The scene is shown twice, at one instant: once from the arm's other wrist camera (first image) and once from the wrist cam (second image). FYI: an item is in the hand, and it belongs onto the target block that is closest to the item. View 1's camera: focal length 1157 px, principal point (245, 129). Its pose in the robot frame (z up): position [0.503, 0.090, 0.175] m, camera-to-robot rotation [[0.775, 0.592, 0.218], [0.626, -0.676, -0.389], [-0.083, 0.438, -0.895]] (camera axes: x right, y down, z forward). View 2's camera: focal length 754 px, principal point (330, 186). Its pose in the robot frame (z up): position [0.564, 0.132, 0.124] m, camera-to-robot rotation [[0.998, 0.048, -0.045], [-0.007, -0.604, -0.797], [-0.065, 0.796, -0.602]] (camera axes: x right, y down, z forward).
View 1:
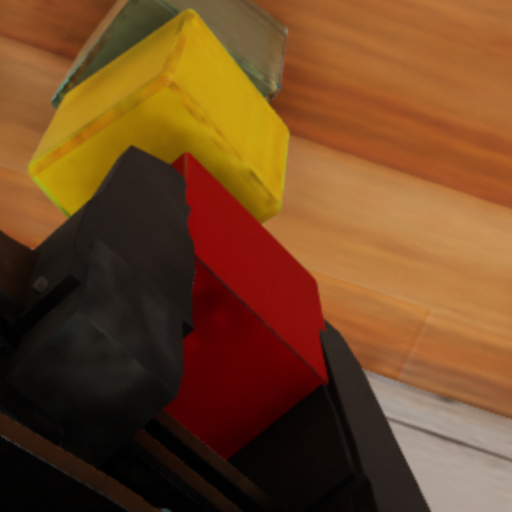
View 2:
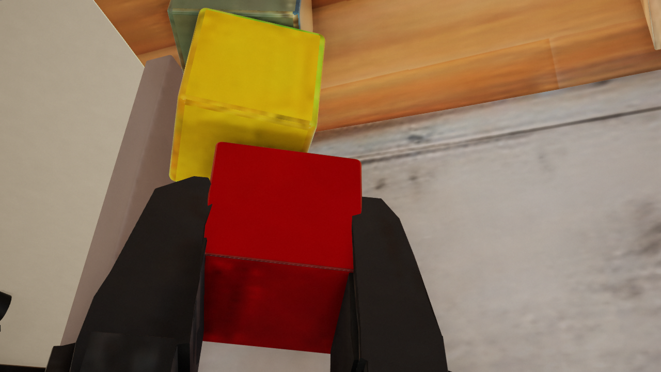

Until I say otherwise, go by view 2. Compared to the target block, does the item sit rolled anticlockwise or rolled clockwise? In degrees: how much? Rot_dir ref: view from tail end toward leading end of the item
5° anticlockwise

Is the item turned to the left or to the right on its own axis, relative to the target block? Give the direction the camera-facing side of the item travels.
Left

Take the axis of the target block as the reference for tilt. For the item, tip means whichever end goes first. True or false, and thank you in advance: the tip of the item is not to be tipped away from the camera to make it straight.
True

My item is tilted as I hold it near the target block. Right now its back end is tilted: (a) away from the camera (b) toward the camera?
b

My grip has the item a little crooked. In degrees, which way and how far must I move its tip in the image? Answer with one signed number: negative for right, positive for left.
-2°

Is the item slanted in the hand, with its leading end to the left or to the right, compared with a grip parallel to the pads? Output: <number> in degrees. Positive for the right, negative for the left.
0

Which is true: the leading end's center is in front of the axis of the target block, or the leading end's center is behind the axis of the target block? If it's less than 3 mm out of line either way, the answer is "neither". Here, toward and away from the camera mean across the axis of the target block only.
neither

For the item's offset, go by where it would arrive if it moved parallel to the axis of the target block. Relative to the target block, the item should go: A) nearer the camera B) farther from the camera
A
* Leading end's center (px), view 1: (183, 271)
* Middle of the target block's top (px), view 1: (152, 193)
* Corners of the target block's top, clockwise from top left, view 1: (20, 171), (167, 71), (284, 215), (138, 303)
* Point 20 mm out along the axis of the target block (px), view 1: (130, 264)
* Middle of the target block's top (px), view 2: (238, 156)
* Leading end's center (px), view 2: (281, 196)
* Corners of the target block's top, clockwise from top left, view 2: (177, 98), (318, 128), (290, 206), (167, 182)
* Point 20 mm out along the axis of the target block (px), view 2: (224, 233)
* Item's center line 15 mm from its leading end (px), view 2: (277, 250)
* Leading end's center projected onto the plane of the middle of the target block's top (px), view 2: (285, 168)
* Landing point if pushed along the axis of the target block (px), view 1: (190, 245)

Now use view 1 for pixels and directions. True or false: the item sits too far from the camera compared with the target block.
True

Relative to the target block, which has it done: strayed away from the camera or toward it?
away
